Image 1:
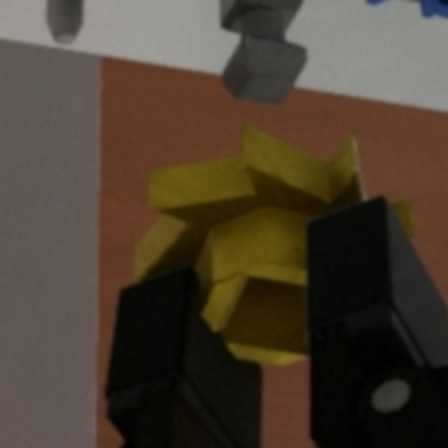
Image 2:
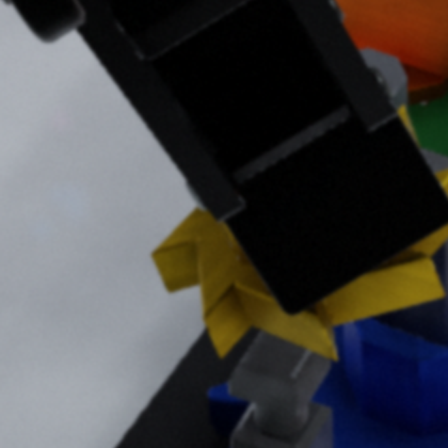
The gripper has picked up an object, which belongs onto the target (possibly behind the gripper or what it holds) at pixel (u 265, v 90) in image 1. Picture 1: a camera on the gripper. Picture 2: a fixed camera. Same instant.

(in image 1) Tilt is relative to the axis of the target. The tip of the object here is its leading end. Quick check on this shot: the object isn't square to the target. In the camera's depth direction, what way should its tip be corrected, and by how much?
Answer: Toward the camera, 15°

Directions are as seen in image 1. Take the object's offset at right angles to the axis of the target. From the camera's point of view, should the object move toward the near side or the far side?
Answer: Toward the near side.
